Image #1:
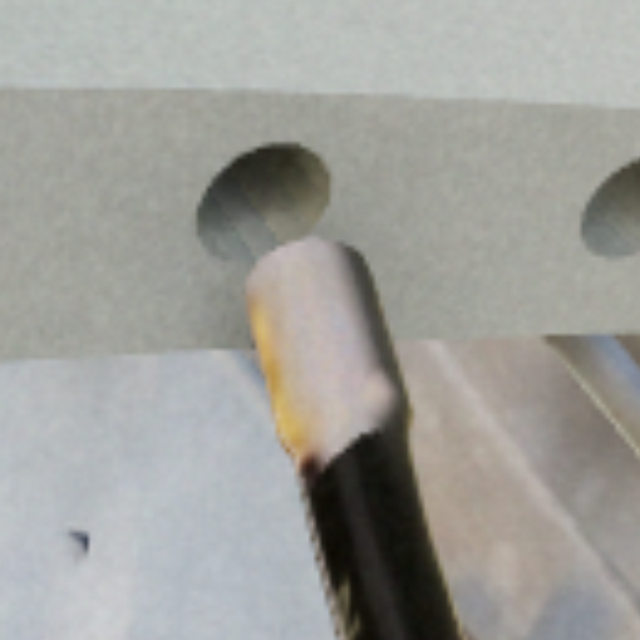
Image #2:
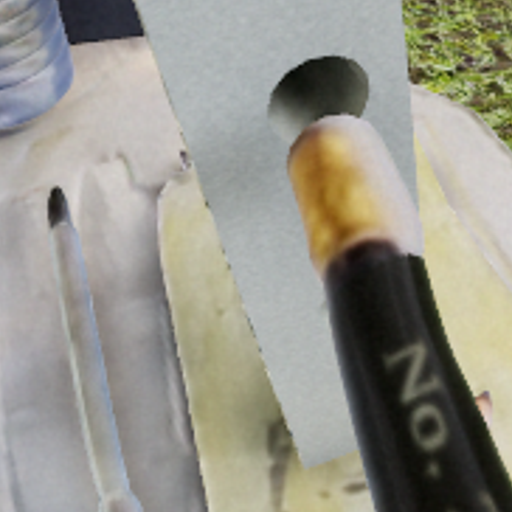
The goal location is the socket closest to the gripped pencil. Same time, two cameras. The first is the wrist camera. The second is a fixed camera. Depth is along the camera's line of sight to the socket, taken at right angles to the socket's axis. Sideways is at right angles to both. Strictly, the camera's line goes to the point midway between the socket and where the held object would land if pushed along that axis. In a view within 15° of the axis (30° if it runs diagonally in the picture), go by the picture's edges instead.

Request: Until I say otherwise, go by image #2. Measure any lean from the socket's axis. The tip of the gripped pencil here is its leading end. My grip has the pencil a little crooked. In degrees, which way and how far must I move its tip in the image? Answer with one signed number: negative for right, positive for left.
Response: 4°
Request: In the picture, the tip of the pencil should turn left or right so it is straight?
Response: left
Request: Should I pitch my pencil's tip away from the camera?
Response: No.
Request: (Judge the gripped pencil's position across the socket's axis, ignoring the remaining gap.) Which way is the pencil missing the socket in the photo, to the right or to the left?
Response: It's missing it to the left.
